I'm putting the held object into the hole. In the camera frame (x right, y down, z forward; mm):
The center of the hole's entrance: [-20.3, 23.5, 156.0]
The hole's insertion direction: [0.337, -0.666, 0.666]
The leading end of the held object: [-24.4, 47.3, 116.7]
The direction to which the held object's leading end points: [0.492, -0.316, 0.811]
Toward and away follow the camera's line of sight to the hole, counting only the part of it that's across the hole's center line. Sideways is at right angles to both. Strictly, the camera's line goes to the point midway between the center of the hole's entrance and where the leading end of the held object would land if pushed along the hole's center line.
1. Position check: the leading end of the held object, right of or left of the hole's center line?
Right

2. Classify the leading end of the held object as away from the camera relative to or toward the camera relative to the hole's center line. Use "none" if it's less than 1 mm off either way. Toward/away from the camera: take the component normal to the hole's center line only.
Toward

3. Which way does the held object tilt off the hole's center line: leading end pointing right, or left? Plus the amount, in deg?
18 degrees right

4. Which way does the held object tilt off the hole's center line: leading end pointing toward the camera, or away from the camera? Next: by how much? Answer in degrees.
16 degrees away
